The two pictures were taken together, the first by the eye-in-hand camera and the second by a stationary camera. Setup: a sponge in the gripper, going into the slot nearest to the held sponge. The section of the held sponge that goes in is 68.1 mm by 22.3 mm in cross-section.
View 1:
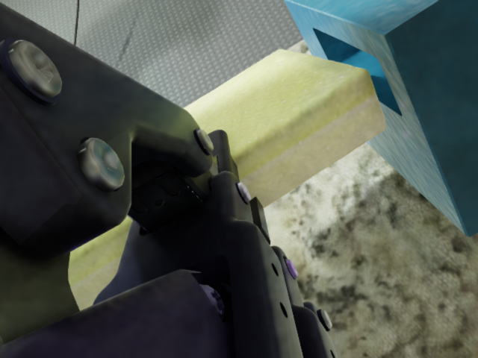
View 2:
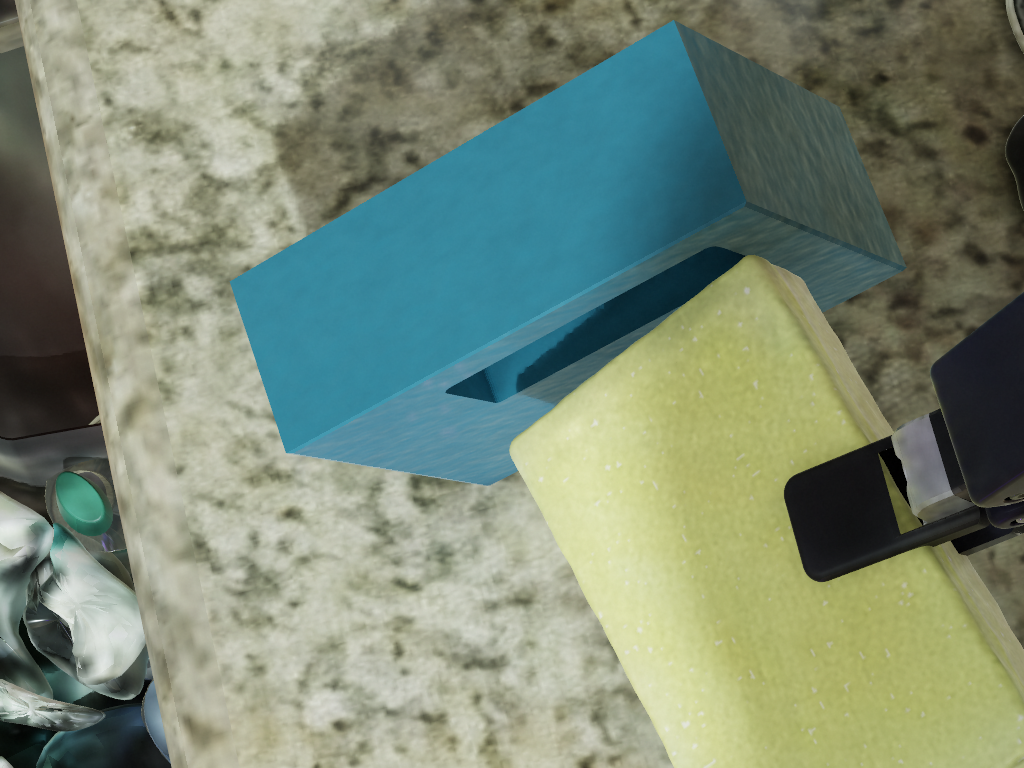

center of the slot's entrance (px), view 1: [350, 64]
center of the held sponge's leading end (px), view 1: [328, 80]
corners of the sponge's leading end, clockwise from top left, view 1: [282, 45], [371, 66], [391, 126], [300, 88]
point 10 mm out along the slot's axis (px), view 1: [328, 78]
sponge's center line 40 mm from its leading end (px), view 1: [238, 135]
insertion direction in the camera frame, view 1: [0.84, -0.52, -0.13]
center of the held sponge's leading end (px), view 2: [649, 356]
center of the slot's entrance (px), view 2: [600, 327]
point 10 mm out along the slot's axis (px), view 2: [616, 369]
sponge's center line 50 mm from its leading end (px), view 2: [760, 553]
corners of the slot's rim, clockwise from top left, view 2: [440, 391], [713, 243], [762, 262], [497, 404]
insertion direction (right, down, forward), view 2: [-0.32, -0.89, 0.31]
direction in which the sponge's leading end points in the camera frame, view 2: [-0.42, -0.79, 0.45]
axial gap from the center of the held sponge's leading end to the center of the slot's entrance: 12.0 mm
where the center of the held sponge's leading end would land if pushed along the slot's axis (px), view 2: [629, 304]
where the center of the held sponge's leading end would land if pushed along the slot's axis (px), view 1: [356, 62]
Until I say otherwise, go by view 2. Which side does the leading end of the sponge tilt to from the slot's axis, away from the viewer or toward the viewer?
away
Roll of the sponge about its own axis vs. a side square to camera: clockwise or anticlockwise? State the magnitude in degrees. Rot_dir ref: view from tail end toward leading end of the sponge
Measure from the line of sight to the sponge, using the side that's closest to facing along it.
anticlockwise, 19°
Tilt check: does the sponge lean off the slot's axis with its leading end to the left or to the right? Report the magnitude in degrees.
left, 8°
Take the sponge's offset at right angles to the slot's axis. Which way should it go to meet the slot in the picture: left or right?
Left
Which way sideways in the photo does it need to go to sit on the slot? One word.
left
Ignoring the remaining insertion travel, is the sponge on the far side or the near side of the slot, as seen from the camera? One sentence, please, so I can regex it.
It is on the near side.
